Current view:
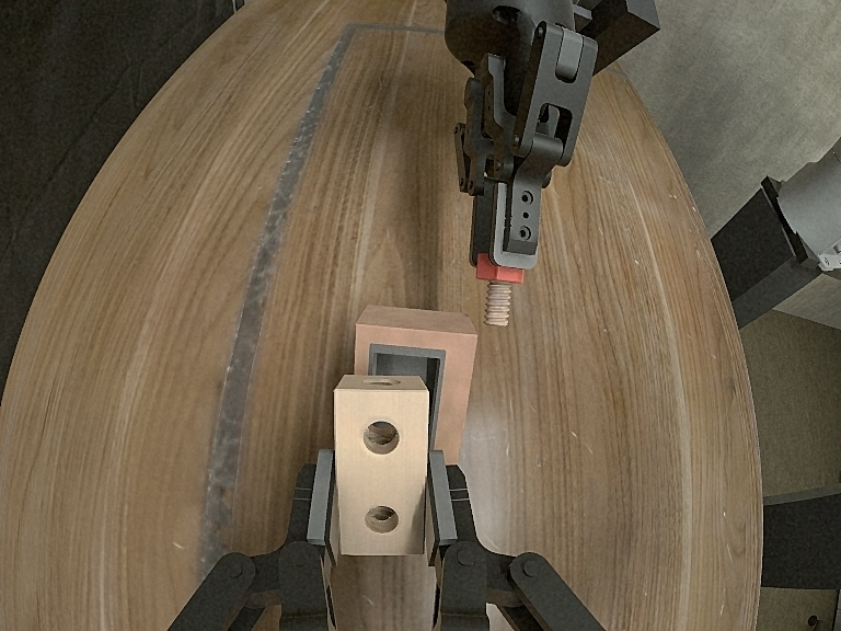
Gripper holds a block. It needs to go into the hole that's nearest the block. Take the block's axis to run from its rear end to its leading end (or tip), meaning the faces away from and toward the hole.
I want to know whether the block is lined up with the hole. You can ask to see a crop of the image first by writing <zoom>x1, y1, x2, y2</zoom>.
<zoom>210, 230, 520, 540</zoom>
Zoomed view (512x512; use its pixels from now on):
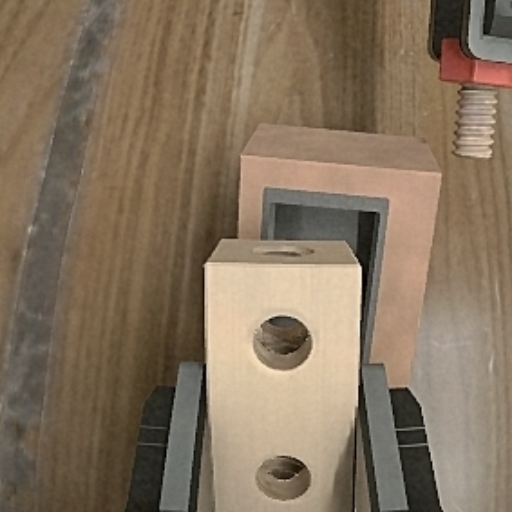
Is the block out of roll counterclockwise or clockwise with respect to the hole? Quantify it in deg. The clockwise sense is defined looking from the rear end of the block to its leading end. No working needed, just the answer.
counterclockwise, 3.5 deg
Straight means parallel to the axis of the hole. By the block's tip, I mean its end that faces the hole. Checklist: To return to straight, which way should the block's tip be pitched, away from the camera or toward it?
The tip should be pitched 14.3° toward the camera.
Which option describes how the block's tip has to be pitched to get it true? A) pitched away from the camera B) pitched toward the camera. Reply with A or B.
B
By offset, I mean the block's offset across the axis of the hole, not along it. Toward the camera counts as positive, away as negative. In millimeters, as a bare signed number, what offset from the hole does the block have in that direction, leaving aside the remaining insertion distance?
2.6
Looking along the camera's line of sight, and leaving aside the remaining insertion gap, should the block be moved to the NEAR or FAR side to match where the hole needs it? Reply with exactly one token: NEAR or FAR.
FAR
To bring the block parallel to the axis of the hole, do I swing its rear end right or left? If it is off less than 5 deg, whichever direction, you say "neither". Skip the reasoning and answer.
neither
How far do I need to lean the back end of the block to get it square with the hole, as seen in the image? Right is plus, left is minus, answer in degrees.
-3.7°
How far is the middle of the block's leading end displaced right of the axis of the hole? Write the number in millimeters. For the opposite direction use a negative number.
-7.0
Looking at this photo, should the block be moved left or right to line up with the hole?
It should be moved right.
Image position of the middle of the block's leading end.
(282, 364)
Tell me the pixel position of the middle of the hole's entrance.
(316, 306)
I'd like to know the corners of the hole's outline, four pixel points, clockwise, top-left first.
(270, 202), (380, 212), (358, 395), (260, 386)
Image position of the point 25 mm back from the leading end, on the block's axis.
(282, 405)
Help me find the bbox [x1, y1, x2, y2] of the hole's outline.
[260, 202, 380, 395]
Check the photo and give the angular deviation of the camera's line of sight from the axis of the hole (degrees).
28.7 deg
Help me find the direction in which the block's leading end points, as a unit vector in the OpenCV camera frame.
[-0.10, 0.00, 1.00]
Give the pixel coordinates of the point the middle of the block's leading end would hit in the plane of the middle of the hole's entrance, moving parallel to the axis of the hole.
(294, 295)
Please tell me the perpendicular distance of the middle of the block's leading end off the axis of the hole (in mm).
7.4 mm
